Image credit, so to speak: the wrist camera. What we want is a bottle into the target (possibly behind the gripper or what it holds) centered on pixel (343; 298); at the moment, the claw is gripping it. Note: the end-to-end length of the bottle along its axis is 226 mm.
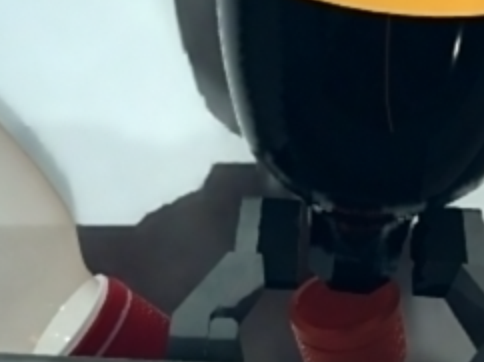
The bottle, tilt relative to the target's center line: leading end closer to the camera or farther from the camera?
farther

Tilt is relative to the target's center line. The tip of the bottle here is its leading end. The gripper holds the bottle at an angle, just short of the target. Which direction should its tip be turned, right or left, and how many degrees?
Right, 13 degrees

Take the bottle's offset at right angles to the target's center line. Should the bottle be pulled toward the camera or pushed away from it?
pulled

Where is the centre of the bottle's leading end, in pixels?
[352, 259]

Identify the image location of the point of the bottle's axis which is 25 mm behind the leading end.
[362, 190]

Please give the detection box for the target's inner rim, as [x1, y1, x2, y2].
[297, 270, 391, 330]

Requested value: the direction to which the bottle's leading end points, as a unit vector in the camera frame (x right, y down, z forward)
[-0.05, 0.67, 0.74]

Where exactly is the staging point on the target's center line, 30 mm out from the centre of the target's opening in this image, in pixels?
[321, 200]

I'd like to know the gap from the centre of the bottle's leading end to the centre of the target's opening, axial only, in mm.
6

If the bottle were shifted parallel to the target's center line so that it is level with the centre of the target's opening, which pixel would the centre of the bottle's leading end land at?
[356, 278]
